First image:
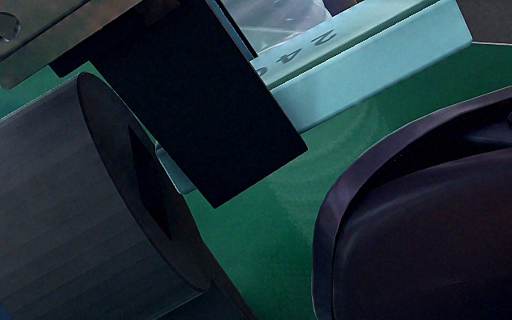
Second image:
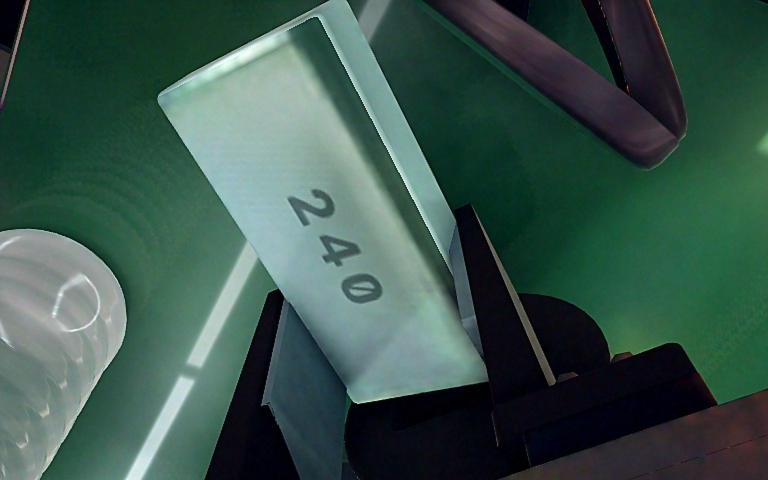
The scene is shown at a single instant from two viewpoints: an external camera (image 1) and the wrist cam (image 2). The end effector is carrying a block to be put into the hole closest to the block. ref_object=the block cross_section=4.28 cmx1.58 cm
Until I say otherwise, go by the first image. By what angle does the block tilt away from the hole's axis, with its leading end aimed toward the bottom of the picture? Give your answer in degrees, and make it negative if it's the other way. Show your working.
Leading end at [166, 151]
50 mm back along its center line: [319, 71]
If it were straight, that would be at [316, 66]
The difference has a component of 5.2 px toward the bottom of the picture
At about 3.48 px/mm, that's 5.2 / 3.48 = 1.5 mm
Its tail end leans asin(1.5 / 50) = 2° that way, so its leading end points toward the top of the picture
So: -2
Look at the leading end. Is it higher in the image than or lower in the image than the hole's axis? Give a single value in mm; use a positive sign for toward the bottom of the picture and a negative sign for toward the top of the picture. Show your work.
Leading end at [166, 151], hole at [148, 179]
Gap along the axis ≈ 7.8 mm
Pushed straight in, it lands at [144, 164]
Its miss has a component of 15.3 px toward the top of the picture
Scale that way ≈ 3.45 px/mm
Offset = 15.3 / 3.45 = 4.4 mm
So: -4.4
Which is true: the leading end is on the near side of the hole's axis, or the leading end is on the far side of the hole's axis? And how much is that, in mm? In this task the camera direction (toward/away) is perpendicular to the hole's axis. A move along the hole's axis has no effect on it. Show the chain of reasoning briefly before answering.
The first image: leading end at [166, 151], hole at [148, 179]
The second image: leading end at [433, 373], hole at [467, 383]
Let g be the gap along the axis, d the offset away from the first image's camera, and s the offset downward in the first image
s ≈ -4.4 mm
In the first image it looks 8.6 mm out along the axis: 0.98 g + 0.21 d = 8.6
In the second image it looks -6.4 mm across the axis (right is positive): -0.71 d + 0.7 s = -6.4
Solving: g = 7.8 mm, d = 4.7 mm
So: Far side, 4.7 mm
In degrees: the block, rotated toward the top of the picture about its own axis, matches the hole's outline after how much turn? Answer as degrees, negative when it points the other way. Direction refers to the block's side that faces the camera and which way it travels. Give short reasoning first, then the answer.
Across its leading end, its midline runs from [153, 129] to [179, 173]
Matched to the hole, that would run from [154, 132] to [179, 170]
So it's rolled about 16° toward the top of the picture
So: -16
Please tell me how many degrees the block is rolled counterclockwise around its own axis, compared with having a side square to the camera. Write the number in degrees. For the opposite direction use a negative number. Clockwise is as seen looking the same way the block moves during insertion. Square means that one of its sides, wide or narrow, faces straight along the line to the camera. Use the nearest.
15
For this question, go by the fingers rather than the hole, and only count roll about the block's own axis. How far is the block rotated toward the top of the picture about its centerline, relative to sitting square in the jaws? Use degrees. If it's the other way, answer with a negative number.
15
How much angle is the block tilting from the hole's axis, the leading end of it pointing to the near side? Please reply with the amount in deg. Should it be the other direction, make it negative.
2
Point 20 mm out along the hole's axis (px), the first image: [208, 145]
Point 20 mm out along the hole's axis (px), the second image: [435, 325]
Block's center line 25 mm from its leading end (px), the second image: [388, 296]
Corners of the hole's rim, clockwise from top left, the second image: [391, 389], [541, 334], [555, 375], [391, 433]
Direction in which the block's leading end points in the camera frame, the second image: [0.45, 0.81, 0.38]
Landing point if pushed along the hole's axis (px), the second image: [445, 394]
